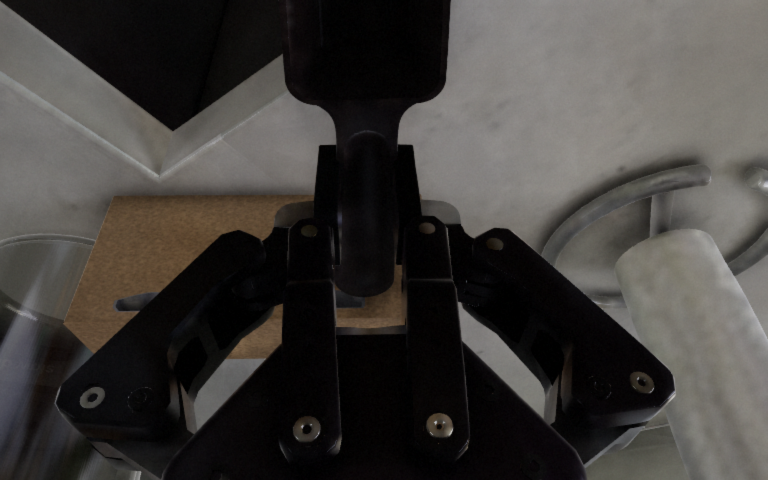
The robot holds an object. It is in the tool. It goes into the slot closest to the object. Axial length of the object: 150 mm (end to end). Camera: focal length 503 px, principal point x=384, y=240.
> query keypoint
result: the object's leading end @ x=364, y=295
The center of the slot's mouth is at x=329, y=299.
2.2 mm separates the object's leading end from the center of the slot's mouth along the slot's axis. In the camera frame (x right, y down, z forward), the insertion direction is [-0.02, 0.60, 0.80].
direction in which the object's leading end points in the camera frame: [-0.02, 0.71, 0.70]
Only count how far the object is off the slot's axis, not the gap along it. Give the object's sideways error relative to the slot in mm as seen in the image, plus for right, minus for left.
+15.1 mm
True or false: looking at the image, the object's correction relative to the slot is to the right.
False
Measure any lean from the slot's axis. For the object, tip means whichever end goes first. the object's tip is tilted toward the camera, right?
yes
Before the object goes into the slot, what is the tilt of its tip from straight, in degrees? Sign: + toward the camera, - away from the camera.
+8°
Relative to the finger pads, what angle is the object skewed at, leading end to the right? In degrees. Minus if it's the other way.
0
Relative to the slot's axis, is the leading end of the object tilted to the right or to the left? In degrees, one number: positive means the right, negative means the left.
0
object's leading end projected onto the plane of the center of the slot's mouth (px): x=364, y=297
